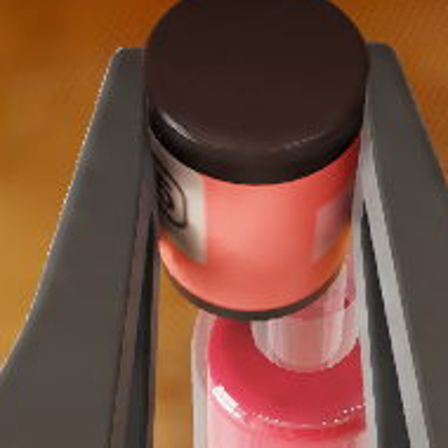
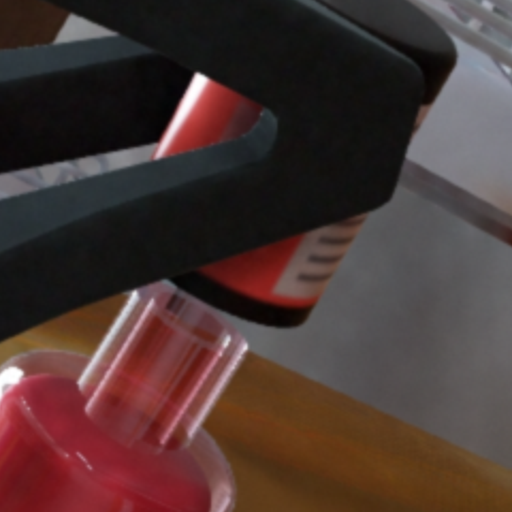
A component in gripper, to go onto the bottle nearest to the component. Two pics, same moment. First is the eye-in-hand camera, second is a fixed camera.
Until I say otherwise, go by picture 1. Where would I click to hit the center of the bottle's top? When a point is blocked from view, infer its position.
(307, 271)
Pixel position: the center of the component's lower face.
(252, 237)
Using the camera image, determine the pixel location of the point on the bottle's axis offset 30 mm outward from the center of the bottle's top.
(315, 97)
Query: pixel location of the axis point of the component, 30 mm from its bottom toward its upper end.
(256, 69)
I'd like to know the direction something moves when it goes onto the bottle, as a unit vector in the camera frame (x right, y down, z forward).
[-0.05, 0.65, 0.75]
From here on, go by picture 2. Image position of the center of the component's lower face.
(213, 266)
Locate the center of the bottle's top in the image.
(192, 317)
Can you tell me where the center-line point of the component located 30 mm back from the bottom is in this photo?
(355, 13)
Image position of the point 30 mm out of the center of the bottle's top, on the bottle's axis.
(349, 66)
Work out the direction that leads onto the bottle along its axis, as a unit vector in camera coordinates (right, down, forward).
[-0.51, 0.82, 0.26]
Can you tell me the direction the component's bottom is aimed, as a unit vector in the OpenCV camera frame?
[-0.47, 0.83, 0.30]
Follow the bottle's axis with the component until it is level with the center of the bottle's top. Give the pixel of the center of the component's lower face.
(195, 296)
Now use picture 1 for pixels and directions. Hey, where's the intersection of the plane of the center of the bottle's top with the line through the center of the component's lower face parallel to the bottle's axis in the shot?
(252, 256)
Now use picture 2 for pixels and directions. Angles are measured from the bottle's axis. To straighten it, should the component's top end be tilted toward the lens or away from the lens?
Away from the lens, 3 degrees.
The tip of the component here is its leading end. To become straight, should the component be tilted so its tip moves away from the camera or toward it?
It should be tilted so its tip moves toward the camera.
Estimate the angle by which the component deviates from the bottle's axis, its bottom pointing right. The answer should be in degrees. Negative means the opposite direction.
3
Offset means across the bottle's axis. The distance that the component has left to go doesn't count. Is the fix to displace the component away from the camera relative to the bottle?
No
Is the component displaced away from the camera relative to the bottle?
Yes
